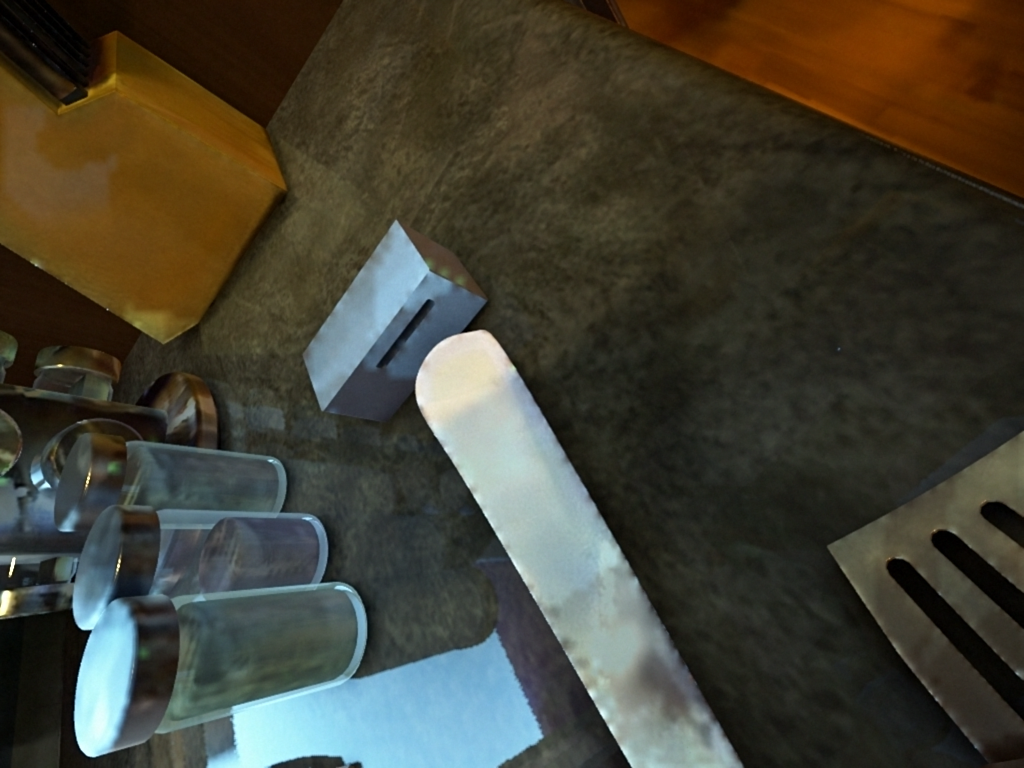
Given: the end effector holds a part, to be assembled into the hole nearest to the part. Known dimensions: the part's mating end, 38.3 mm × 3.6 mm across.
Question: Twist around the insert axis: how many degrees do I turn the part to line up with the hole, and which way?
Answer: 21°, counterclockwise
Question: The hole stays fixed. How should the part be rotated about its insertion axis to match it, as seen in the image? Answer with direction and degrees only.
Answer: counterclockwise 21 degrees
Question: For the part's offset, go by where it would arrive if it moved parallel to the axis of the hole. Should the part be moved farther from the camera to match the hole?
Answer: Yes
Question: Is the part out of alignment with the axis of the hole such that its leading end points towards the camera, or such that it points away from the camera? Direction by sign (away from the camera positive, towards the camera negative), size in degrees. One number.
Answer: 1
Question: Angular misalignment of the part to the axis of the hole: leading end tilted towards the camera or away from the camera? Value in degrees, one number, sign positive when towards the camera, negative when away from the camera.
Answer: -1
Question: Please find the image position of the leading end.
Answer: (442, 344)
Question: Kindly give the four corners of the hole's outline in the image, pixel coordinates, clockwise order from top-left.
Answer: (427, 298), (436, 302), (384, 369), (375, 366)
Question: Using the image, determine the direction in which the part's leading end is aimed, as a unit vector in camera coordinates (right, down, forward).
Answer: [-0.46, -0.68, 0.58]
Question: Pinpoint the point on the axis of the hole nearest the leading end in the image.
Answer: (421, 364)
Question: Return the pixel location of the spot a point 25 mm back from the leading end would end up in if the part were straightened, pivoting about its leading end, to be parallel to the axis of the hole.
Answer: (467, 387)
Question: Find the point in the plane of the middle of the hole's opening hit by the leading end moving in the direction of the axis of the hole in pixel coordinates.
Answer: (425, 315)
